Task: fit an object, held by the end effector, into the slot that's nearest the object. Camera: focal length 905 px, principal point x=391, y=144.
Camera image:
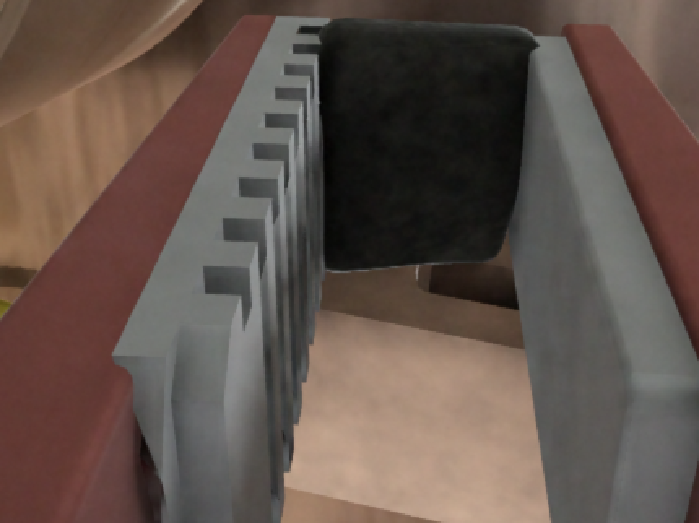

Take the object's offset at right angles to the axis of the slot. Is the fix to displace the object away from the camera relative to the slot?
Yes
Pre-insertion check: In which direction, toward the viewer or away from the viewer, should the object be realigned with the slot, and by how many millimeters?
Away from the viewer, 12.2 mm
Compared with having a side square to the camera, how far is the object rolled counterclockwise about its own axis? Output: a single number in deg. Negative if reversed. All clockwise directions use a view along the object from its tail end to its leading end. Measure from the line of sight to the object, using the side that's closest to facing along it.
+14
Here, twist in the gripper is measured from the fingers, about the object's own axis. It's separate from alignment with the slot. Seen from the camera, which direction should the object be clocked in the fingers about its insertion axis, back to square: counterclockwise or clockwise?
clockwise
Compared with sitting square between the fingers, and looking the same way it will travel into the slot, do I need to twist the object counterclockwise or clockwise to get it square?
clockwise
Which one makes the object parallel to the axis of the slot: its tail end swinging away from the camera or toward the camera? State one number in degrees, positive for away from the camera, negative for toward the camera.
+1
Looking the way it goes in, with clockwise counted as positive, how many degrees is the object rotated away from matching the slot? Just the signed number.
-20
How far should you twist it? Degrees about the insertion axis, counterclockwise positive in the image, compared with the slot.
-20
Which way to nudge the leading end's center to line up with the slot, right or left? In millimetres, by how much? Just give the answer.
right, 8.7 mm
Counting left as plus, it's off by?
8.7 mm
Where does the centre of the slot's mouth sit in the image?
x=500, y=286
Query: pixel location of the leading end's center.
x=408, y=259
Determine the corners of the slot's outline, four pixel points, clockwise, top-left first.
x=421, y=251, x=586, y=282, x=585, y=323, x=410, y=289
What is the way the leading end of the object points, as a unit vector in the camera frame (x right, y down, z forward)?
[-0.09, 0.85, 0.53]
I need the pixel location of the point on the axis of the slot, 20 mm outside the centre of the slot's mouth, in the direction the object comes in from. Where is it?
x=532, y=113
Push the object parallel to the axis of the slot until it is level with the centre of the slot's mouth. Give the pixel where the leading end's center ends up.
x=397, y=353
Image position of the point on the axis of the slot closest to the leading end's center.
x=516, y=197
